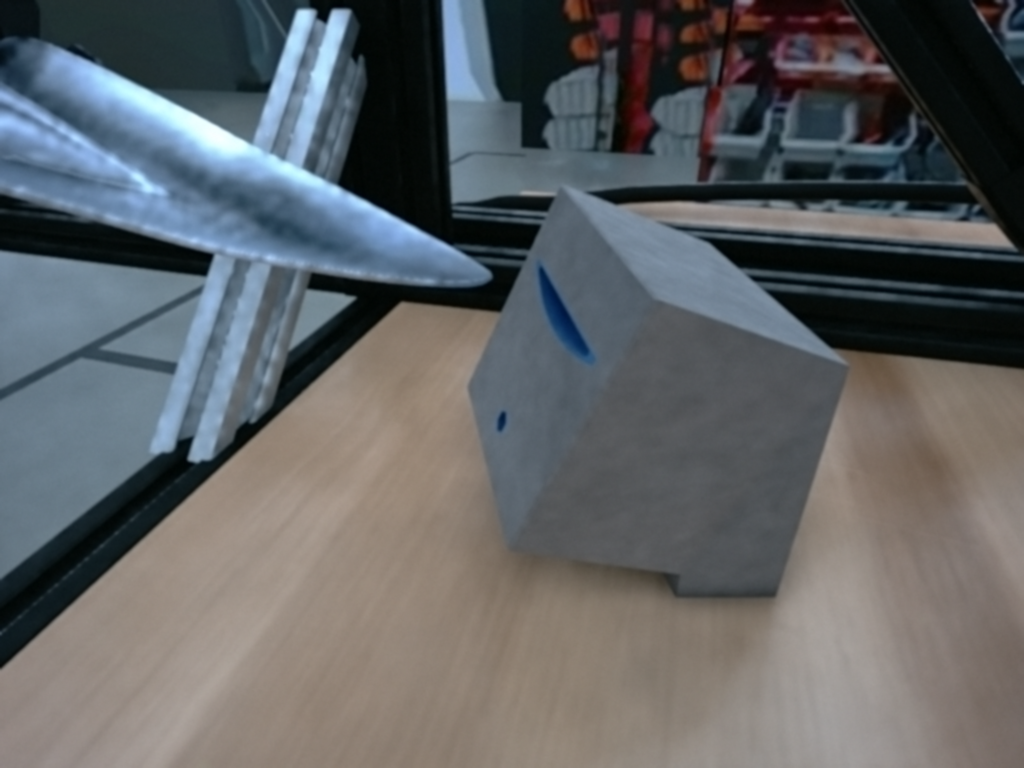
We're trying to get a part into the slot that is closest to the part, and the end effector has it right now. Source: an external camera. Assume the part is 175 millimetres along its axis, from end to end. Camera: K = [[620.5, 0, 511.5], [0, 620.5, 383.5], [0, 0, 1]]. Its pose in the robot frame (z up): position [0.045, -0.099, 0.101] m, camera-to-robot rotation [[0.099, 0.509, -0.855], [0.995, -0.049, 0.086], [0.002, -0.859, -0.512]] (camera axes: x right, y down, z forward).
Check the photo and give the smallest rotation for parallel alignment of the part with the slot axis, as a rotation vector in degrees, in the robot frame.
[0, -2, -5]
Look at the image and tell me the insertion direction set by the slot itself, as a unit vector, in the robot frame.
[-0.13, 0.91, -0.39]
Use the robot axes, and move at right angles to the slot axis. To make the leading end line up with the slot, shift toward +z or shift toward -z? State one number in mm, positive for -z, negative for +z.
+2.8
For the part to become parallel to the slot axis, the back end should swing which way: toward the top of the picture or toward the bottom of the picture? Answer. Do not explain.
Up
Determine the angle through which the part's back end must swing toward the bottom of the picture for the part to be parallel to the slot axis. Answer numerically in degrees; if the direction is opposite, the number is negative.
-2
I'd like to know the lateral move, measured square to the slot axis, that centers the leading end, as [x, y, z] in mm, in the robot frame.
[-0.5, -1.3, -2.8]
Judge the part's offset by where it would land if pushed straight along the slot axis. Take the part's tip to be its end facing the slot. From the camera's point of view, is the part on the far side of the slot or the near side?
The near side
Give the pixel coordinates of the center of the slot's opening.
(557, 313)
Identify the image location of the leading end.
(491, 276)
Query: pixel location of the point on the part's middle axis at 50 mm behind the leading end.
(146, 178)
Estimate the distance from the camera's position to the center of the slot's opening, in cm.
11.1 cm
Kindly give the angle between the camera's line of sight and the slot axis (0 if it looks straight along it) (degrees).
65°
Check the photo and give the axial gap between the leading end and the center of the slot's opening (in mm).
14.3 mm
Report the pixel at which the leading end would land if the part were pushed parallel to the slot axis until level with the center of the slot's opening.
(565, 300)
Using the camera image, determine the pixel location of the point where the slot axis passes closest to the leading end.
(483, 291)
